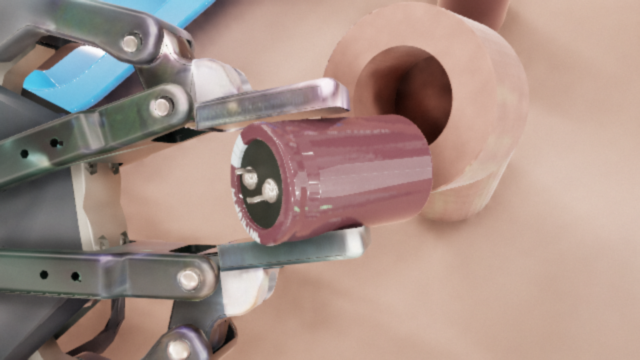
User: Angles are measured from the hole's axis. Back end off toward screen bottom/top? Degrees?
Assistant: Toward screen bottom, 2°
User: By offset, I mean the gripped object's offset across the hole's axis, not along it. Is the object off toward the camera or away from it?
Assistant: toward
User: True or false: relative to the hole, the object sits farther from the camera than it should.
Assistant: False
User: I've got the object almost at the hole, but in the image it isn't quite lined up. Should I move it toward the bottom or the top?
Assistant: top
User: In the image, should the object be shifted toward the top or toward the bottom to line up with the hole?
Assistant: Toward the top
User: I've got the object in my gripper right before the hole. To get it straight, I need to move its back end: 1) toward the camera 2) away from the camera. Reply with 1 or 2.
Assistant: 1
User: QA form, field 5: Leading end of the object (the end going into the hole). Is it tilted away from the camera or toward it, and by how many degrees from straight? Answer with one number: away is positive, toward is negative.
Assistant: -23°
